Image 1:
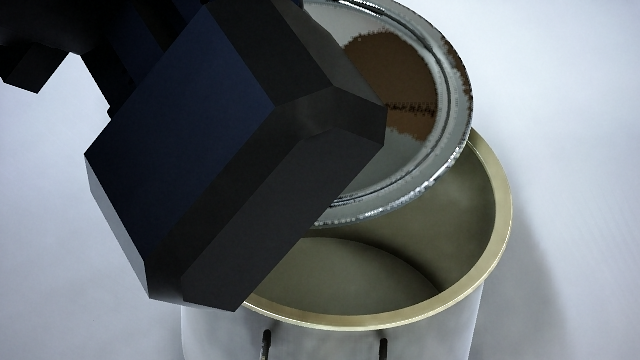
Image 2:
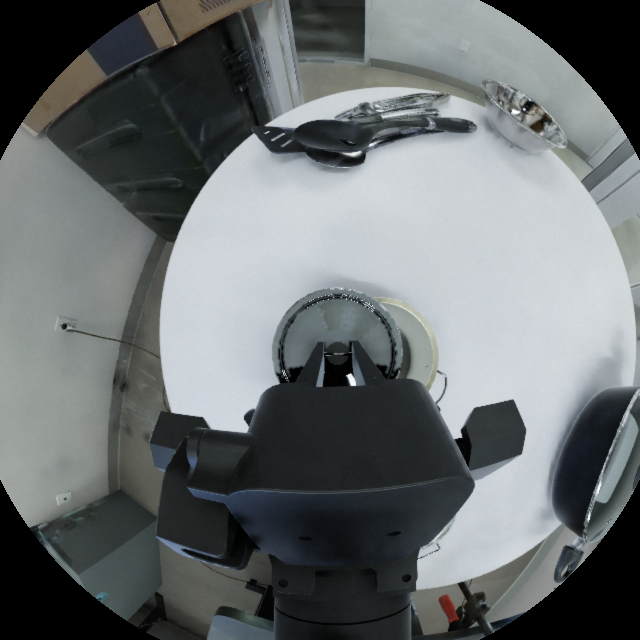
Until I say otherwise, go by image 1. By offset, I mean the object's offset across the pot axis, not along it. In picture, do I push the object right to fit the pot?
Yes
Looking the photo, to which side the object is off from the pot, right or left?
Left
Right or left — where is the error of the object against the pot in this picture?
Left
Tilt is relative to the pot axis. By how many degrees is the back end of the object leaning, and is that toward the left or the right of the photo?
2°, toward the left.
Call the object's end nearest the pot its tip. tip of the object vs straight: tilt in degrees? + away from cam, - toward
+3°
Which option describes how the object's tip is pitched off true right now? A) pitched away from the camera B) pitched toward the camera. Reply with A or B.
A
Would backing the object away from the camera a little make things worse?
Yes
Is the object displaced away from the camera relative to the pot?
Yes
